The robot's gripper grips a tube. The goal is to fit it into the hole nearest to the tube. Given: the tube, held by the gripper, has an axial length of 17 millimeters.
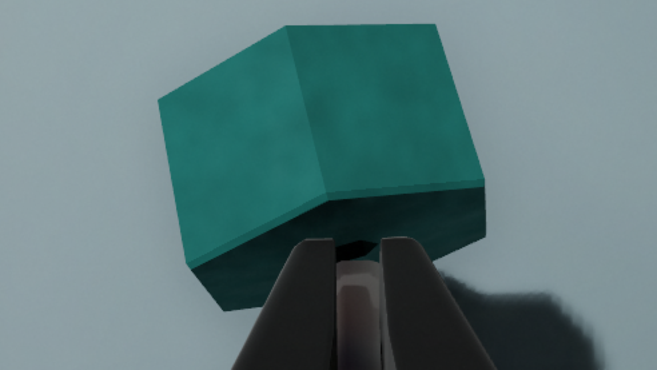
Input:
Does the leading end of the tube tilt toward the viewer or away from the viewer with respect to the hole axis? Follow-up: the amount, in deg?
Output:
toward, 4.6°
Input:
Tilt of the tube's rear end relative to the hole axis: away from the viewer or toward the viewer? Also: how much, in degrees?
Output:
away, 4.6°
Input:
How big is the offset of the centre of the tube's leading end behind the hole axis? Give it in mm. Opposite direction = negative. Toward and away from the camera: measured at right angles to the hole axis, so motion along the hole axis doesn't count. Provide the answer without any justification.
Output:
-3.2
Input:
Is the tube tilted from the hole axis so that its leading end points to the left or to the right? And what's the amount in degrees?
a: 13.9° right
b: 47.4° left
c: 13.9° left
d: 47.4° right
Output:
a
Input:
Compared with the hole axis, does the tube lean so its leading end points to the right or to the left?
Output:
right
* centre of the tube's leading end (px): (357, 265)
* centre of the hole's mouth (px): (347, 252)
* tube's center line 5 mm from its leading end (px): (358, 324)
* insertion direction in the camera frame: [-0.25, -0.81, 0.53]
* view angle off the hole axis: 73.4°
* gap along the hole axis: 2.3 mm
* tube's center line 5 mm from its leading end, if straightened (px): (371, 321)
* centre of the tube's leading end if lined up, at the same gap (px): (353, 277)
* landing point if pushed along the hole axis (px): (351, 240)
